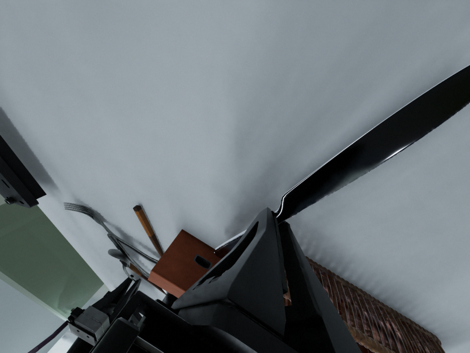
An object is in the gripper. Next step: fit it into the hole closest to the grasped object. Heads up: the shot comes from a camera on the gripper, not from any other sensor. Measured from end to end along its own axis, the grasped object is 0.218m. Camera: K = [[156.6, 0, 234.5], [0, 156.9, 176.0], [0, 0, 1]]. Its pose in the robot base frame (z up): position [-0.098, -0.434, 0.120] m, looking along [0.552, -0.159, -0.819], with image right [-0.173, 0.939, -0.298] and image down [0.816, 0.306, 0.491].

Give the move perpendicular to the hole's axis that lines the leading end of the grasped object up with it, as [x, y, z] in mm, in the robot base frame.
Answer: [-2.6, -8.5, 1.1]
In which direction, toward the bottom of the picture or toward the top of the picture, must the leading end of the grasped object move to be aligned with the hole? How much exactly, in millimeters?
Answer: 1.9 mm up
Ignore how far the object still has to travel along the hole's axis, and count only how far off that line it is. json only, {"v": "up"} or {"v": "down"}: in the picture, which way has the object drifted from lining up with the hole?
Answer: {"v": "down"}
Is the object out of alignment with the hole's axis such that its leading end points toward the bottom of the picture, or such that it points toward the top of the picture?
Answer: up
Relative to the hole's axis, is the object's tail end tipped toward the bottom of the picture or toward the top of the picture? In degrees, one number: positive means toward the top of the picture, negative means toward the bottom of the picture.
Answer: -5.2
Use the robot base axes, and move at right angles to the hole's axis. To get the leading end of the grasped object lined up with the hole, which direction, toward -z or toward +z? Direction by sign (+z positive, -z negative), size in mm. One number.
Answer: 1.1
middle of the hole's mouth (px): [202, 262]
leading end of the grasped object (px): [217, 255]
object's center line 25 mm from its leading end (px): [228, 248]
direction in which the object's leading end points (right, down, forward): [-0.51, 0.60, 0.62]
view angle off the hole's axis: 25.8°
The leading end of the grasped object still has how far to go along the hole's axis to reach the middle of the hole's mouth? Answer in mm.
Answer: Hard to tell from this far: roughly 13 to 37 mm. A closer look would settle it.
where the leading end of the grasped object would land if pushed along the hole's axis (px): [209, 265]
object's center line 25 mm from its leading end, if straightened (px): [226, 246]
